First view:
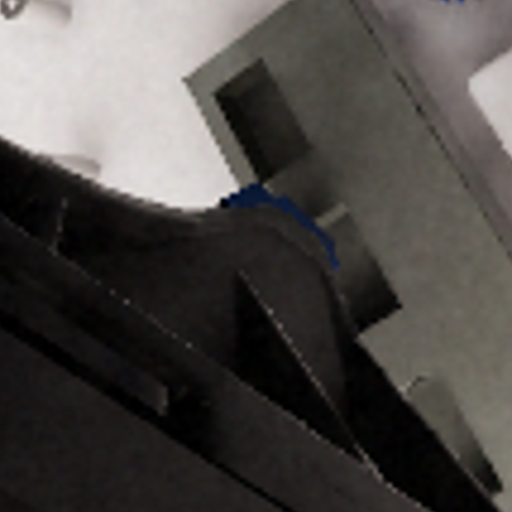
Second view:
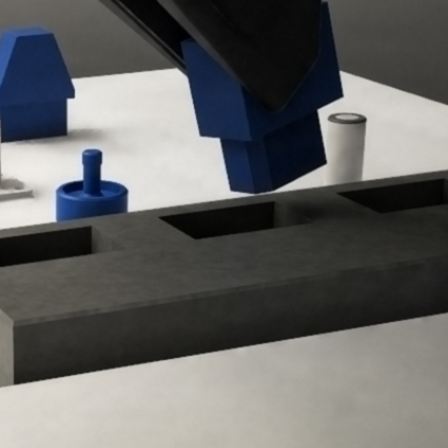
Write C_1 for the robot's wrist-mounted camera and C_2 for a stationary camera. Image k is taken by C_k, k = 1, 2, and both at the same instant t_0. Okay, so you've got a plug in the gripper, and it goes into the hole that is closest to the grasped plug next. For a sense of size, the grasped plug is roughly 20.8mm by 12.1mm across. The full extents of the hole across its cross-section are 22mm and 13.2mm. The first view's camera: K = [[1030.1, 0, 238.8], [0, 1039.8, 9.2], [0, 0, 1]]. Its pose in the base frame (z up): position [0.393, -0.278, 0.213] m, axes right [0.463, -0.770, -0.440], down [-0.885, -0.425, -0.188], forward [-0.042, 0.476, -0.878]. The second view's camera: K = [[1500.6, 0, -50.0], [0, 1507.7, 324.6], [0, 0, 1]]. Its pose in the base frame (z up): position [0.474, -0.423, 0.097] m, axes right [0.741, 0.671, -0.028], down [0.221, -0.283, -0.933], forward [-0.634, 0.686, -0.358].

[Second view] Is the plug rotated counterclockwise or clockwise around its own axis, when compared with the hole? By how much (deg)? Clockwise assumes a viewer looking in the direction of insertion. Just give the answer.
14 degrees counterclockwise

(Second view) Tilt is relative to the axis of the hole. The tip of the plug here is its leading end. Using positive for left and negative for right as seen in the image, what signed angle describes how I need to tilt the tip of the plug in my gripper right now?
13°

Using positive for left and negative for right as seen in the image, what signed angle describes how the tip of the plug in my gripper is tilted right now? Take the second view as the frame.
-13°

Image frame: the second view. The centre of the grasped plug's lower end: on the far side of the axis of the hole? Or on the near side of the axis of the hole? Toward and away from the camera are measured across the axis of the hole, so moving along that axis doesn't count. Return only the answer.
far side

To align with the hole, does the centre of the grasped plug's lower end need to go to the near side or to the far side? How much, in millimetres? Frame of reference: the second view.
7.1 mm to the near side

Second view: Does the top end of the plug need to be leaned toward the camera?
No

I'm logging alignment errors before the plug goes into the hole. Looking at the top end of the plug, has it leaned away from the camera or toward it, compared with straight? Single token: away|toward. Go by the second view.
toward
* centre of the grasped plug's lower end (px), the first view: (297, 232)
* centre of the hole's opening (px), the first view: (343, 271)
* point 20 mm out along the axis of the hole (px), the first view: (302, 275)
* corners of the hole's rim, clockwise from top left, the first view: (288, 237), (343, 201), (402, 307), (344, 343)
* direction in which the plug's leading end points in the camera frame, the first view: [0.39, -0.03, 0.92]
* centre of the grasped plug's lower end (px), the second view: (282, 175)
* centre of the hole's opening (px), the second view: (236, 219)
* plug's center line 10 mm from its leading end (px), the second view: (271, 116)
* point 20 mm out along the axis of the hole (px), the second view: (241, 97)
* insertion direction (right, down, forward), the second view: [0.03, 0.93, 0.36]
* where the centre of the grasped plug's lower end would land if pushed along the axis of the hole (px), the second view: (281, 208)
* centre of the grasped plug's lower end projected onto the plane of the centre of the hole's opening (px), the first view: (308, 232)
